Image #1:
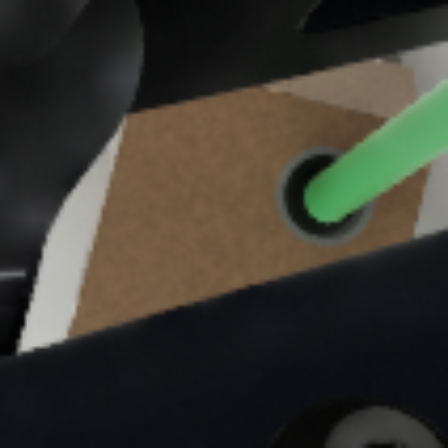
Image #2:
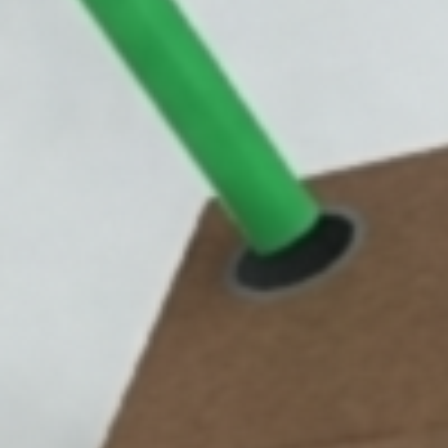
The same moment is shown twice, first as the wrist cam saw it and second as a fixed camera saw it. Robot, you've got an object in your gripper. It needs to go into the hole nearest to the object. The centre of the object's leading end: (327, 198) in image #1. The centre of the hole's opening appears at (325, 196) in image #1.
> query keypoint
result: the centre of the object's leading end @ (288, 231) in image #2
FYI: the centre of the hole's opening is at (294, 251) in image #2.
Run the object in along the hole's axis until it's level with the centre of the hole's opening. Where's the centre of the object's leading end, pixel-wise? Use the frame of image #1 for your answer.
(325, 198)
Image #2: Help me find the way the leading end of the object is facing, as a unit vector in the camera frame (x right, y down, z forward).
[0.57, 0.75, 0.32]
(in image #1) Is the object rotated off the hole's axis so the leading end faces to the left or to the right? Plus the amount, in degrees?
left, 10°
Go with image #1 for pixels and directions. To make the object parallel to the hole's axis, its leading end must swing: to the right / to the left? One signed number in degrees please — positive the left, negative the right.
-10
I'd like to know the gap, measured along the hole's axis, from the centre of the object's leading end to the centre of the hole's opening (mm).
2.5 mm
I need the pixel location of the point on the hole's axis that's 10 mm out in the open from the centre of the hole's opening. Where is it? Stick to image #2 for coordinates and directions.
(260, 174)
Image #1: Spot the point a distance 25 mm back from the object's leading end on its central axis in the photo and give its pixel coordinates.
(372, 169)
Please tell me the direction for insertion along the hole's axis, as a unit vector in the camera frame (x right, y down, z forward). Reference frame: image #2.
[0.41, 0.74, 0.54]
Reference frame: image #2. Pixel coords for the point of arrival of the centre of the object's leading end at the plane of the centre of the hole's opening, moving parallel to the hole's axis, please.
(296, 250)
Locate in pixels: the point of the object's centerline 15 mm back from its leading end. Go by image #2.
(209, 116)
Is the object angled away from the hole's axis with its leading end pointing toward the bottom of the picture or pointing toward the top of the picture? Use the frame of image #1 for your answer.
down
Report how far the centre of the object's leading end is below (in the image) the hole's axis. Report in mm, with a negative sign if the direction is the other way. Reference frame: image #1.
+0.2
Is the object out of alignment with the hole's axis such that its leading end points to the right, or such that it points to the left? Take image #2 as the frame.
right
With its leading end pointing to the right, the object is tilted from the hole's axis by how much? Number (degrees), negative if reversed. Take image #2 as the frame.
+10
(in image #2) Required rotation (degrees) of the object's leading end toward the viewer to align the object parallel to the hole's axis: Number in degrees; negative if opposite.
-12
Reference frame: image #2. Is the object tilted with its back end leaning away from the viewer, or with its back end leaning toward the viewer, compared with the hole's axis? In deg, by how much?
away, 12°
